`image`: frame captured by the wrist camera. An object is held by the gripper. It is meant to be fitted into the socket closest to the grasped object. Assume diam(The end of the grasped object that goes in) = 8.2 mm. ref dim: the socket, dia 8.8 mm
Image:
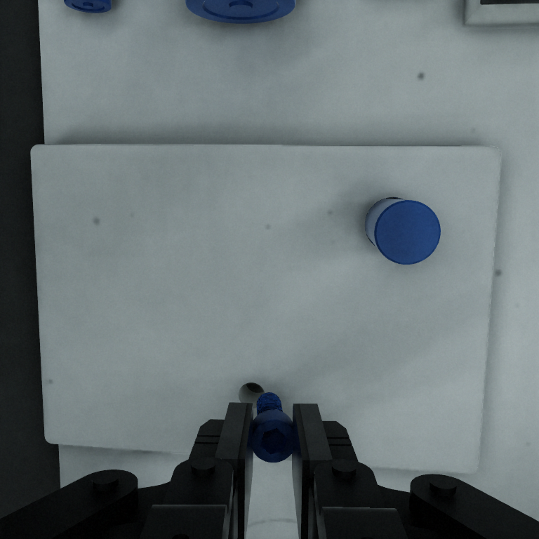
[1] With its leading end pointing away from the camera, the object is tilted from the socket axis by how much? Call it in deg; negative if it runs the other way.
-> 4
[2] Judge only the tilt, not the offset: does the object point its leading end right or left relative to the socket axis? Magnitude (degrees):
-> 9 degrees left
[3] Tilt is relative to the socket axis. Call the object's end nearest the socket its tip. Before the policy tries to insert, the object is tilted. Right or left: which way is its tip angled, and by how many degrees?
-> Left, 9 degrees
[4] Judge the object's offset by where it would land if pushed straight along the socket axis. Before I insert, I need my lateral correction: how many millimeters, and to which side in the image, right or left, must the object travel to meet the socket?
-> 6 mm, left
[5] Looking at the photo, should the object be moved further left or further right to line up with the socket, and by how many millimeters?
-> Further left, 6 mm
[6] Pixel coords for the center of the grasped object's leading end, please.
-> (268, 404)
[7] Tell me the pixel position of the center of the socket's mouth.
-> (251, 395)
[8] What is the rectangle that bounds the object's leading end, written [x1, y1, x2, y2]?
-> [256, 392, 281, 415]
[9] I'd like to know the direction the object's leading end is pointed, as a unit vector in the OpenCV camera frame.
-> [-0.05, -0.13, 0.99]
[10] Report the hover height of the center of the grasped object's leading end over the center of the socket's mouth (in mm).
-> 5
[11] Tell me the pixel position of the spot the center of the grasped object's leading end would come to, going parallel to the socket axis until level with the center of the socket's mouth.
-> (270, 398)
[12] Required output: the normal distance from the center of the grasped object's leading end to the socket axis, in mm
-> 6
